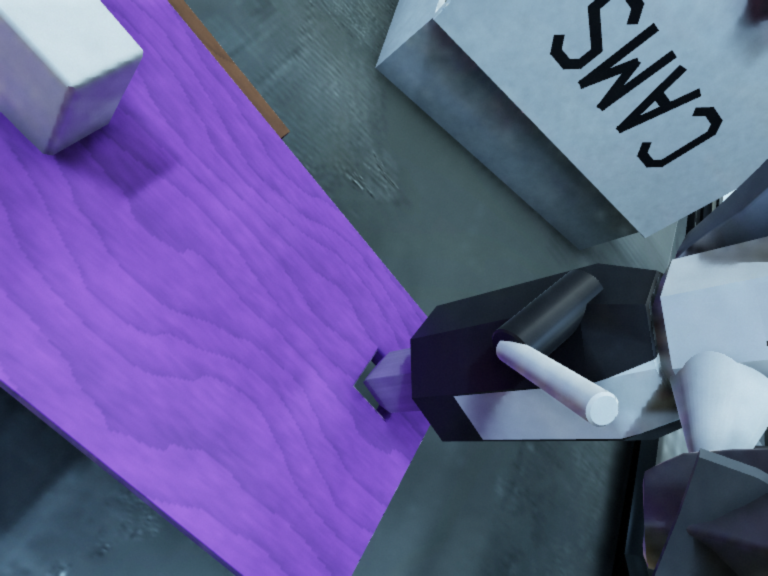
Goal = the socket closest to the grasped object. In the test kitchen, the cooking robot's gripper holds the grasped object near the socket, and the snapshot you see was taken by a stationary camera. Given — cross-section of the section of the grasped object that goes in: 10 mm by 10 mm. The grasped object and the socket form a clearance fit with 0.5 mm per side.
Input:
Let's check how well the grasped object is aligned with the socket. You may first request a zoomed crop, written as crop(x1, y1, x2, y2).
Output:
crop(330, 260, 550, 480)
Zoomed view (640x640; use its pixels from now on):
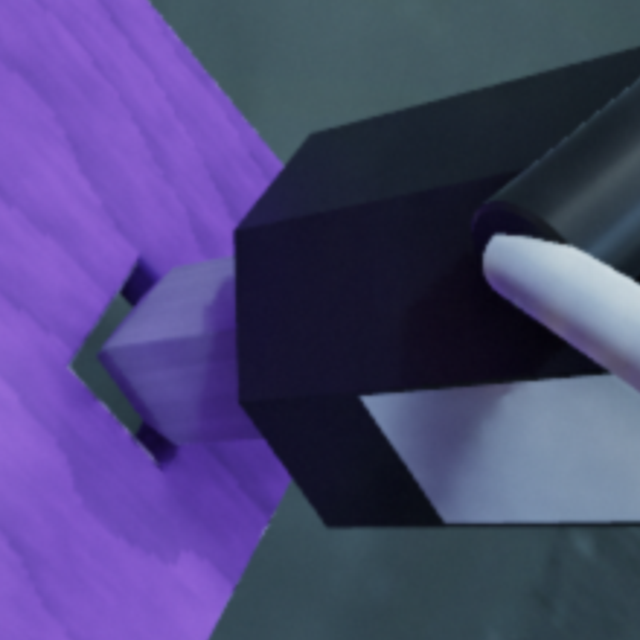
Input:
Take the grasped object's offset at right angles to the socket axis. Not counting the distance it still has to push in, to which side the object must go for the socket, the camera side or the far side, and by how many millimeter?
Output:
To the far side, 1.9 mm.
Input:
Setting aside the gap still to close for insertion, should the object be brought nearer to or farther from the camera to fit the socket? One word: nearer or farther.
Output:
farther
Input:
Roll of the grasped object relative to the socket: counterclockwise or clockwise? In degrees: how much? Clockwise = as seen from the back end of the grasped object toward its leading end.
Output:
6 degrees clockwise
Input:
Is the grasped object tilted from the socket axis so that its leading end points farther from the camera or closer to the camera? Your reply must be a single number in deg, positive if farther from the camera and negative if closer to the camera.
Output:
-2
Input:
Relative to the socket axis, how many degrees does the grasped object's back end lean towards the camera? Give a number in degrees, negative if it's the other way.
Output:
-2
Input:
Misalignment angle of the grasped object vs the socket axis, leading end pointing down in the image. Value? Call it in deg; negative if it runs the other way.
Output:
0
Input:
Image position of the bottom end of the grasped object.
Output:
(142, 359)
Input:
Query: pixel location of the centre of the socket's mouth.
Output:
(152, 359)
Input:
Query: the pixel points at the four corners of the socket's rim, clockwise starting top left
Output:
(142, 258), (226, 354), (161, 463), (70, 365)
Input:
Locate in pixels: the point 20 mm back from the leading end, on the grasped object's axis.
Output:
(325, 335)
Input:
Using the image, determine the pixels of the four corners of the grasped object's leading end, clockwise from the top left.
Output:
(141, 287), (195, 363), (143, 432), (86, 355)
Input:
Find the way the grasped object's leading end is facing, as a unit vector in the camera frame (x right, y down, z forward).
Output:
[-0.66, 0.22, 0.72]
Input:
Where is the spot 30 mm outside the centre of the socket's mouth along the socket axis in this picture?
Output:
(435, 320)
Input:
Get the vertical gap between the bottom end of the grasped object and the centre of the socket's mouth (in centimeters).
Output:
0.11
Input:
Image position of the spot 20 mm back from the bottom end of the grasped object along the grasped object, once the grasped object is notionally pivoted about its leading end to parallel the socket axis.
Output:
(320, 334)
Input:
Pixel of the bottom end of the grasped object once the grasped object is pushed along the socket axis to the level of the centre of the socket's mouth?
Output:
(133, 360)
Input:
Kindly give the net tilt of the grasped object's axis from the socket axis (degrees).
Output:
2
